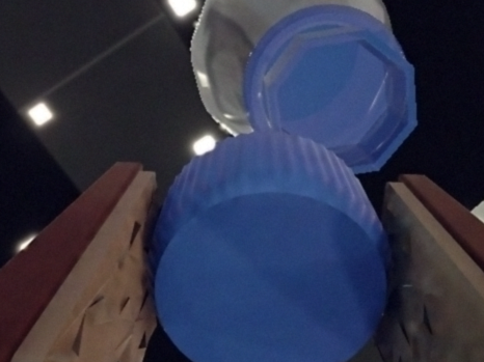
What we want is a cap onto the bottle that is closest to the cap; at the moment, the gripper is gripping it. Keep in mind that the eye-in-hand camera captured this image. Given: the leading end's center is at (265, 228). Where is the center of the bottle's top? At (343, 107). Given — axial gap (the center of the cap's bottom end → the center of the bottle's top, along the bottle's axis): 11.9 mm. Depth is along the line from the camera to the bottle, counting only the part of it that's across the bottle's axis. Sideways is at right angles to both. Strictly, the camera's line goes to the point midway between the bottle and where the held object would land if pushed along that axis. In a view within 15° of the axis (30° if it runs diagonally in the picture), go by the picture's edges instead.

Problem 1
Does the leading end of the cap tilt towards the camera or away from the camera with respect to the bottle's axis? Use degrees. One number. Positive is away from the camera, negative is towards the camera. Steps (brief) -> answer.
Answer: Leading end at (265, 228)
10 mm back along its center line: (268, 267)
If it were straight, that would be at (269, 262)
The difference has a component of 4.2 px away from the camera
At about 7.07 px/mm, that's 4.2 / 7.07 = 0.6 mm
Its rear end leans asin(0.6 / 10) = 3° that way, so its leading end points towards the camera
=> -3
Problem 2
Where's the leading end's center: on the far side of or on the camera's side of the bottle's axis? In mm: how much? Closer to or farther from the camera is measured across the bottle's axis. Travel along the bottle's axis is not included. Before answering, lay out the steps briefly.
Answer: Leading end at (265, 228), bottle at (343, 107)
Gap along the axis ≈ 11.9 mm
Pushed straight on, it lands at (261, 198)
Its miss has a component of 51.5 px away from the camera
Scale that way ≈ 5.74 px/mm
Offset = 51.5 / 5.74 = 9.0 mm
=> Far side, 9.0 mm
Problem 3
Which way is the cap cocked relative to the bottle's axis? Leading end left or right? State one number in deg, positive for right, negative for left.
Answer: 3
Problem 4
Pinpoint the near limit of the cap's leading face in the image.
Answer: (221, 139)
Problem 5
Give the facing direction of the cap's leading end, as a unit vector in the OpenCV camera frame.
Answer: [0.01, -0.35, 0.94]
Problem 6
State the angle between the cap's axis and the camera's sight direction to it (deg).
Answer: 30°
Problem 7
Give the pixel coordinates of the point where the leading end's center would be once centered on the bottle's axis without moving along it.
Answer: (361, 124)
